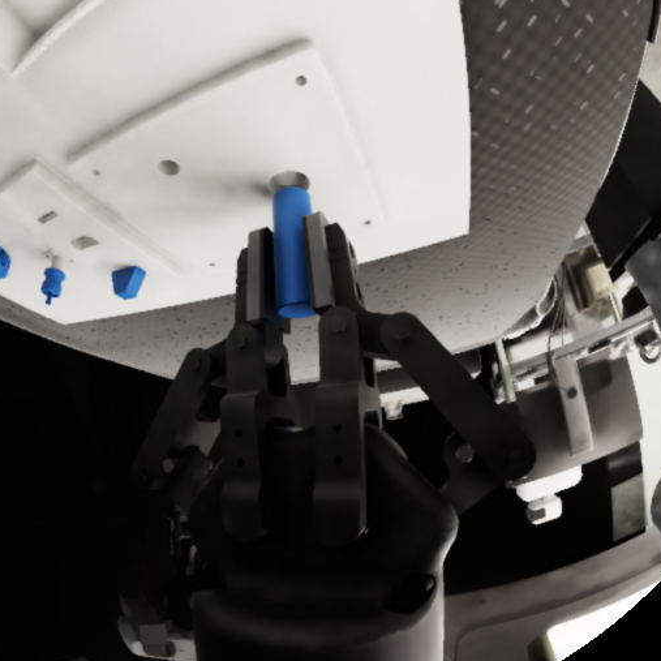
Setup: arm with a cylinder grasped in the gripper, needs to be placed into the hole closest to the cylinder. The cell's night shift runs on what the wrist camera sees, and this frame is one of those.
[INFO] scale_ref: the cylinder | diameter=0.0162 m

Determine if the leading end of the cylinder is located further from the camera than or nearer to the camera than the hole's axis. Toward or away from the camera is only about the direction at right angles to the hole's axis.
Further
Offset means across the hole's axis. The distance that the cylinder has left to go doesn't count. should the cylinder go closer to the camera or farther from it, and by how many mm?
closer to the camera, 3.9 mm
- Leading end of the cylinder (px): (291, 198)
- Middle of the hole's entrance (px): (288, 185)
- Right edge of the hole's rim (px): (309, 183)
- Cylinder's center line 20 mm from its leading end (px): (294, 239)
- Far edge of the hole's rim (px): (290, 198)
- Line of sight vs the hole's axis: 50°
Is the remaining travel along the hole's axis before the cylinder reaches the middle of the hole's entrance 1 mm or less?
No
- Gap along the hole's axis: 4.0 mm
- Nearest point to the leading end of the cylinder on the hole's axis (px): (289, 192)
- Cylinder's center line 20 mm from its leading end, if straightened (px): (294, 239)
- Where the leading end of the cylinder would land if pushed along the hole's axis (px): (290, 191)
